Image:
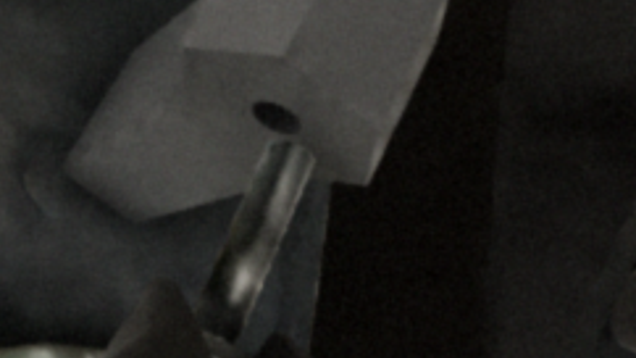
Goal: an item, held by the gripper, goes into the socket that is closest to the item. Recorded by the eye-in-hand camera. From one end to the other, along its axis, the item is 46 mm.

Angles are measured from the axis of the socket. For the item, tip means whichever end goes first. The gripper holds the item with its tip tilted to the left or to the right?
The tip is tilted to the left.
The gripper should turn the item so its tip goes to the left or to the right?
So the tip goes to the right.
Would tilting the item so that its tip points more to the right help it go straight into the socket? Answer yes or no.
yes
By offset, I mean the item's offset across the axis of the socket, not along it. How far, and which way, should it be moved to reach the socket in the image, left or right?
4.6 mm left
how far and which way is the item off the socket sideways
4.6 mm right
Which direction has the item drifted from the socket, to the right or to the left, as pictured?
It has drifted to the right.
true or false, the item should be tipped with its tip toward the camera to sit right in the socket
false
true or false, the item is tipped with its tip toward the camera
true
